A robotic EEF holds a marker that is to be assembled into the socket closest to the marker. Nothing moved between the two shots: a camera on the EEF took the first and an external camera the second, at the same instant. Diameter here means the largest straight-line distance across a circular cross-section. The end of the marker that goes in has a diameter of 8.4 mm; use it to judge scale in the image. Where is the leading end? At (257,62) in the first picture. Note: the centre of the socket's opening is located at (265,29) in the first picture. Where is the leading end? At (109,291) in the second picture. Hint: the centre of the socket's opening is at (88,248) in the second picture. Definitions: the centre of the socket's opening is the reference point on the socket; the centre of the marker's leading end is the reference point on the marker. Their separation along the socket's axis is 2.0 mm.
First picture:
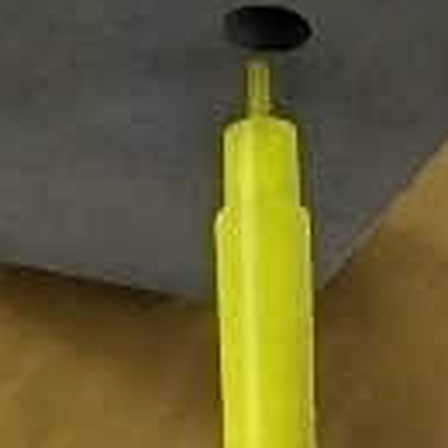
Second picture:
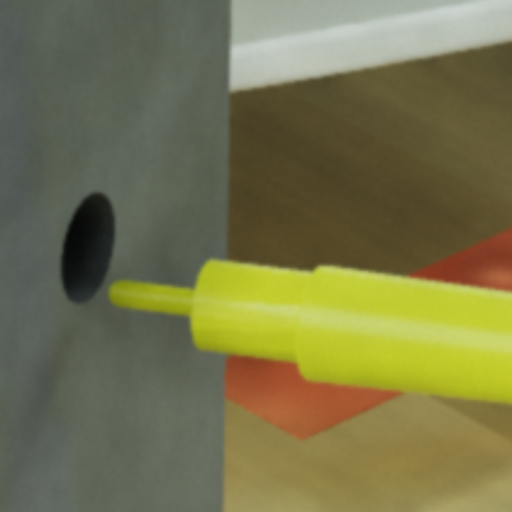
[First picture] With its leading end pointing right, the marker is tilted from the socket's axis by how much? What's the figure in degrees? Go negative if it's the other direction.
-8
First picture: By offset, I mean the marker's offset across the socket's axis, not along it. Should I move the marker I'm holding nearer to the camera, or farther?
I should move it nearer.
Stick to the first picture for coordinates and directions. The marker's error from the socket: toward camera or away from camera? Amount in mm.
Away from camera, 4.2 mm.
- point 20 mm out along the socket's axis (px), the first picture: (247,181)
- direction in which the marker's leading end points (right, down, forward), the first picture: [0.03, -0.94, 0.34]
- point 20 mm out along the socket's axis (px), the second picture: (280,287)
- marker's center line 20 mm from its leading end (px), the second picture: (312,318)
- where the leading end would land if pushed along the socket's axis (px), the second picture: (90,288)
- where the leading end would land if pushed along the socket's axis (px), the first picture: (259,47)
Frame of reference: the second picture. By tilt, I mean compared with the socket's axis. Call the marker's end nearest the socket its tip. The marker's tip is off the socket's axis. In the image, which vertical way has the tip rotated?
Down
